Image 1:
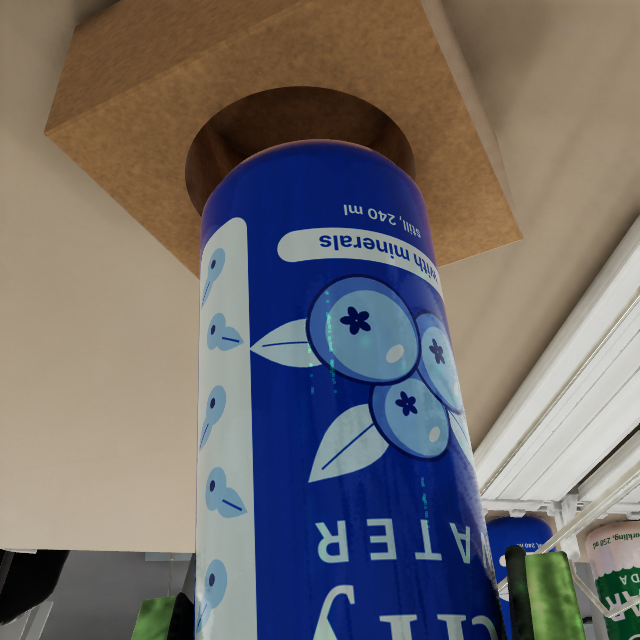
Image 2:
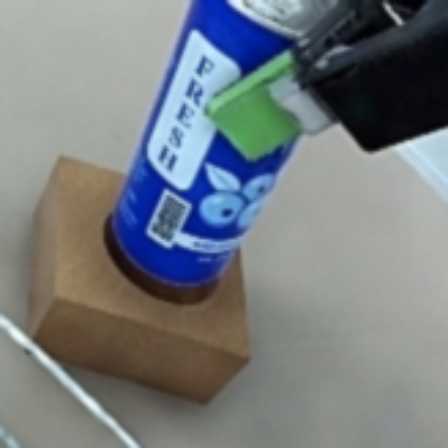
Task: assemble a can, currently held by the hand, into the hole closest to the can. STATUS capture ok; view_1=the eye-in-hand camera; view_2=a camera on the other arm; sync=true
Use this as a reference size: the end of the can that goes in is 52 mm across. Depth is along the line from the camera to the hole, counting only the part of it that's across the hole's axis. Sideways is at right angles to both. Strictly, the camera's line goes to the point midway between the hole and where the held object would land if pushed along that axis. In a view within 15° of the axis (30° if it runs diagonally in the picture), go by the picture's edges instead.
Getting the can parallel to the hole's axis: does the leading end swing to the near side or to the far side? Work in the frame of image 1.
far side
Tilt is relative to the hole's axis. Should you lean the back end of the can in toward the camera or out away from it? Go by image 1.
toward
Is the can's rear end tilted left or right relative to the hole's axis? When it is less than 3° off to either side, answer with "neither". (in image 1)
neither
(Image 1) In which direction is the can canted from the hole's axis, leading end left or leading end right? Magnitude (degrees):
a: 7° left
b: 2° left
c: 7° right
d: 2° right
b
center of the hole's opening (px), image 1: (300, 183)
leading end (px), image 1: (312, 208)
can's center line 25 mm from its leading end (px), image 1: (320, 298)
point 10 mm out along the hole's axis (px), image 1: (301, 213)
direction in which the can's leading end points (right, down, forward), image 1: [-0.07, -0.86, 0.51]
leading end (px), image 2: (167, 243)
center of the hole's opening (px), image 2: (162, 252)
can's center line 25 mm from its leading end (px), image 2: (186, 203)
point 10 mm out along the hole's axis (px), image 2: (172, 238)
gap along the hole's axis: 0.0084 m
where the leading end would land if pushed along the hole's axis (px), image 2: (159, 254)
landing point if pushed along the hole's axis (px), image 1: (311, 183)
